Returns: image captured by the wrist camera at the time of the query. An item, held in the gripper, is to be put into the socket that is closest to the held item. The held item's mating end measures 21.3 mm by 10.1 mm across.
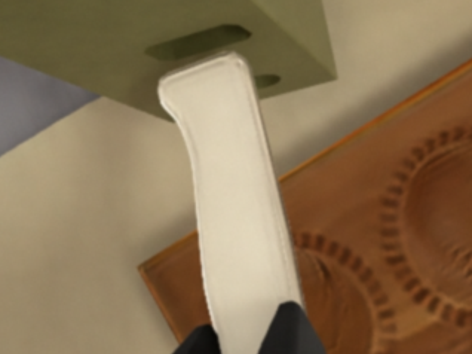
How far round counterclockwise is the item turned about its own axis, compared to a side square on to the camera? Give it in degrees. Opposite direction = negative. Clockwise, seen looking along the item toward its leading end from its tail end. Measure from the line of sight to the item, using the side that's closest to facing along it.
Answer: 21

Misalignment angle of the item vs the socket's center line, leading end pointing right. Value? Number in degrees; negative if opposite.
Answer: -2

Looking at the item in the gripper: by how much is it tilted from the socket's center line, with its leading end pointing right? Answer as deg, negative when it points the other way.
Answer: -2

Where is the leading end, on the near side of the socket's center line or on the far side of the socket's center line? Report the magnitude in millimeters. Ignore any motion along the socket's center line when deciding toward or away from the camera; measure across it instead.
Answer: 0.1 mm to the near side

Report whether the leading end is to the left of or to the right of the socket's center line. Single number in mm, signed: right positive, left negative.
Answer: 0.2

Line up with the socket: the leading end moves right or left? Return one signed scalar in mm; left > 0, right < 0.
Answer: 0.2

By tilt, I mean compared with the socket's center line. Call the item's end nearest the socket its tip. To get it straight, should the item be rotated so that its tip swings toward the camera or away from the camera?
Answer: Toward the camera

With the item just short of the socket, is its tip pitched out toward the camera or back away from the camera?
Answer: Back away from the camera

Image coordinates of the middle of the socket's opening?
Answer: (197, 43)

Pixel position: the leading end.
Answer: (202, 65)

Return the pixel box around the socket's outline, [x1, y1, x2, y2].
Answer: [143, 24, 252, 60]

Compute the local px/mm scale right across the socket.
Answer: 4.3

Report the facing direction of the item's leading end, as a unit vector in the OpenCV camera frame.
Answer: [-0.20, -0.91, 0.36]

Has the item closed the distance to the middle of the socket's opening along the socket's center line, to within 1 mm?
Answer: No

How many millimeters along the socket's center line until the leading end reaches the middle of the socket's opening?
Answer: 5.5 mm

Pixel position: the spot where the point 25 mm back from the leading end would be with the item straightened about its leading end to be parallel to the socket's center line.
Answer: (219, 172)
